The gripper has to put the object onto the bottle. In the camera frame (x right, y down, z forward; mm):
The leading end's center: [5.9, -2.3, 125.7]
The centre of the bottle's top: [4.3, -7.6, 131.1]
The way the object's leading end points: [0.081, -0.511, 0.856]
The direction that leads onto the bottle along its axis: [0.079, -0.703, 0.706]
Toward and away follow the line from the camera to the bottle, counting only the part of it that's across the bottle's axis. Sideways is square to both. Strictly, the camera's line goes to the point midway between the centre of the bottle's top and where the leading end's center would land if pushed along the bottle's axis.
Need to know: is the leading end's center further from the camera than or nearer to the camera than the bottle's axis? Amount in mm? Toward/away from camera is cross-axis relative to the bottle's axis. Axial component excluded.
nearer, 0.1 mm
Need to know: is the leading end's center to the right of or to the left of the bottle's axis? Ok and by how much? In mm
right, 2.1 mm
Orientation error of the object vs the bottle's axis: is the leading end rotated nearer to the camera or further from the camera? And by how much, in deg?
further, 14 deg
